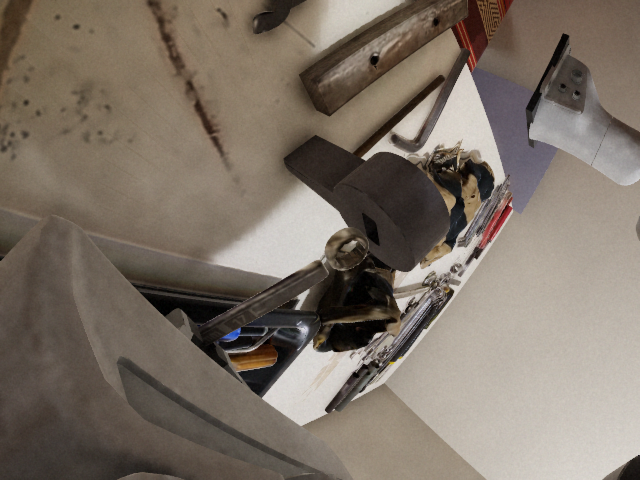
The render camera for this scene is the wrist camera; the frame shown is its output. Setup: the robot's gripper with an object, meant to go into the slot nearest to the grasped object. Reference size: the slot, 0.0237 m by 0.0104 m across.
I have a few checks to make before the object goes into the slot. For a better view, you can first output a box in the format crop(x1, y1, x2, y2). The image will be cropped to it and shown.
crop(170, 140, 390, 360)
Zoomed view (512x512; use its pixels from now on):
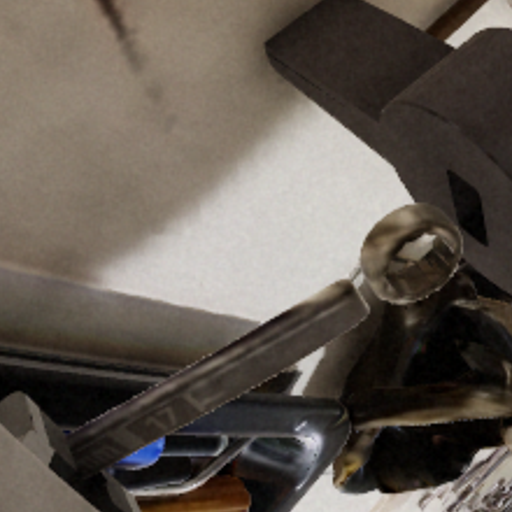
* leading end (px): [454, 226]
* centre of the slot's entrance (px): [468, 209]
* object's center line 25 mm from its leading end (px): [354, 288]
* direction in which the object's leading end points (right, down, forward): [0.85, -0.52, 0.04]
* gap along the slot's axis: 6.7 mm
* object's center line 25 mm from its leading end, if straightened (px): [368, 304]
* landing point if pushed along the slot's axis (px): [476, 206]
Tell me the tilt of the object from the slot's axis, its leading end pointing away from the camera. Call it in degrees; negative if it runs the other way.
-8.1
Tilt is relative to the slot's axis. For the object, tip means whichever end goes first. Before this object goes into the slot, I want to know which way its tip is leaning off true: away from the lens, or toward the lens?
Toward the lens
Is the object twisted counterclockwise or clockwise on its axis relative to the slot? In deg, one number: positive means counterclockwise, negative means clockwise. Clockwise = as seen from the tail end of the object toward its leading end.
9.8
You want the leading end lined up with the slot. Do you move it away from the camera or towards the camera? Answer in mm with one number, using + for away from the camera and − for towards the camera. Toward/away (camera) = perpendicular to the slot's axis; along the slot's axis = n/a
5.5
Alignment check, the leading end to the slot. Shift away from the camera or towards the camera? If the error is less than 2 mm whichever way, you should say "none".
away
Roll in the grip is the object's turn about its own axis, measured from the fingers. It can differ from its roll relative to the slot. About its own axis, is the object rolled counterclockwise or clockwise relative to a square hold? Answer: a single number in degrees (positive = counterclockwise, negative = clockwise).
-10.0
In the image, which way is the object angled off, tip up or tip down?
Tip down
